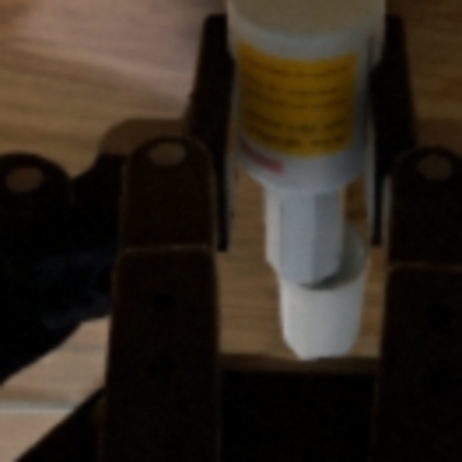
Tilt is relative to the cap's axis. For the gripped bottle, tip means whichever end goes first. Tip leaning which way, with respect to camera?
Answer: Toward the camera.
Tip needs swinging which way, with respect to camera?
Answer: Away from the camera.
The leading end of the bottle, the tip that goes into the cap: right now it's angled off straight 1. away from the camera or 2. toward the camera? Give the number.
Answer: 2
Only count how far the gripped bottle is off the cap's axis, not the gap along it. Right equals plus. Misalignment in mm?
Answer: -3.5 mm
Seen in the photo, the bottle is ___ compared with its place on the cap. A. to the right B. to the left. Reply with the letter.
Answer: B
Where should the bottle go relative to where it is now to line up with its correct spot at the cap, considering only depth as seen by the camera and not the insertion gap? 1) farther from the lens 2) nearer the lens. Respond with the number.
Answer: 1
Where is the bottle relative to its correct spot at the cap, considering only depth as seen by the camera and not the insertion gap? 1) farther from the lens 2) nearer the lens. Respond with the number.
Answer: 2
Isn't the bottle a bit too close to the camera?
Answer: Yes
